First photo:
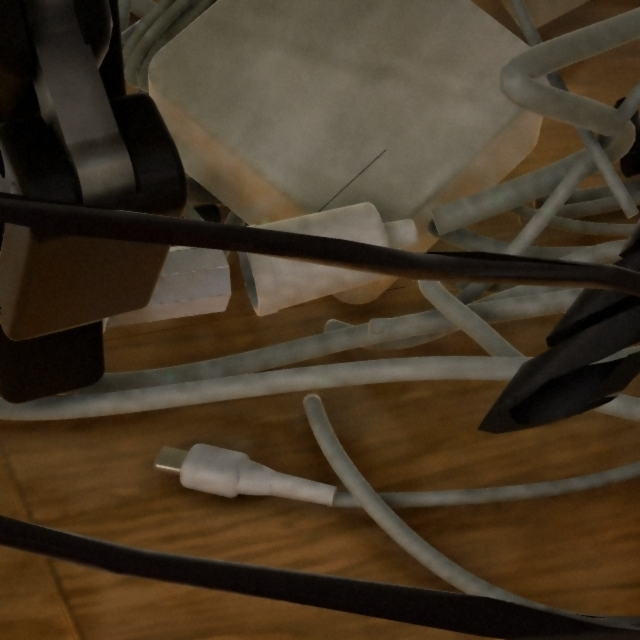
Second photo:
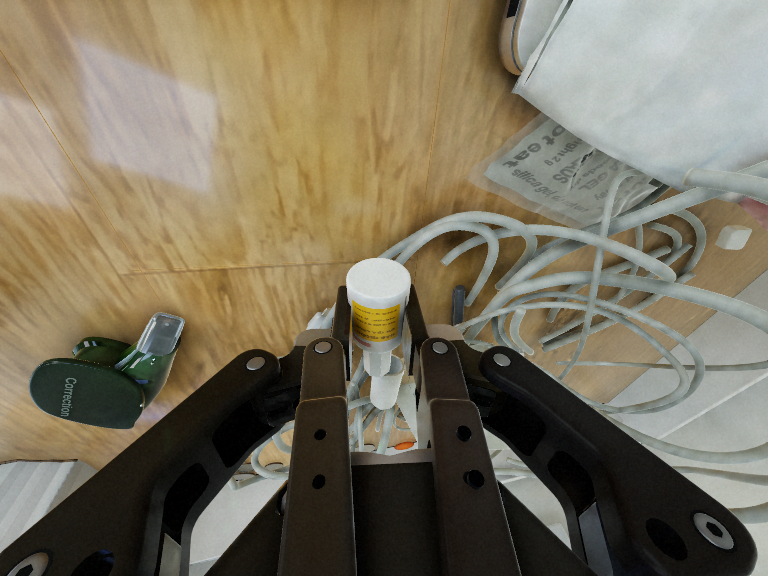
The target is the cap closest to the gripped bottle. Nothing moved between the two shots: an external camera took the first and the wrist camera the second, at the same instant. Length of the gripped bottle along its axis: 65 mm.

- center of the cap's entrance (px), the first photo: (247, 272)
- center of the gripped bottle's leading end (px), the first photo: (217, 276)
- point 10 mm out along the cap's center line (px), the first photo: (202, 284)
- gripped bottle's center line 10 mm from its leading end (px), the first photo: (172, 282)
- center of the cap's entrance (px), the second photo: (388, 364)
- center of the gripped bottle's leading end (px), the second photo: (377, 365)
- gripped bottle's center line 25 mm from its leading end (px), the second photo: (377, 337)
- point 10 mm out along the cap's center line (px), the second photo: (390, 351)
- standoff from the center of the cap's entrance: 8 mm
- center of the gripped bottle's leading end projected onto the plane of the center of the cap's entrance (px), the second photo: (375, 375)
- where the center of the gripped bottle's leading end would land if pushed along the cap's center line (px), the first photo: (253, 267)

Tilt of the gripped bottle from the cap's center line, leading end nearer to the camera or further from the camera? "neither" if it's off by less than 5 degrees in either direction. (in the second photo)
further

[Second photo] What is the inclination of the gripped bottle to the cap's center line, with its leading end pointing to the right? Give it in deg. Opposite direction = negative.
3

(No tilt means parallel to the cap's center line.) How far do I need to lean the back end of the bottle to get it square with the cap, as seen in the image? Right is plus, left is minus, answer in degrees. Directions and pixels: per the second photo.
3°

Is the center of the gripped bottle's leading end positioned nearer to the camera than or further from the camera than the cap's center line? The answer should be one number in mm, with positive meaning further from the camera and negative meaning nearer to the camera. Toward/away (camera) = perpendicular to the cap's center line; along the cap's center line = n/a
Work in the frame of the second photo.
-11

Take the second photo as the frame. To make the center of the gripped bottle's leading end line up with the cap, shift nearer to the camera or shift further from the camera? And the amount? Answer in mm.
11 mm further

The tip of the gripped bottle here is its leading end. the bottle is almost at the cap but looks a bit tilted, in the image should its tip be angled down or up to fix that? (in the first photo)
its tip should be angled up.

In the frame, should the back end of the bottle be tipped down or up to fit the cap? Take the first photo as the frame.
down
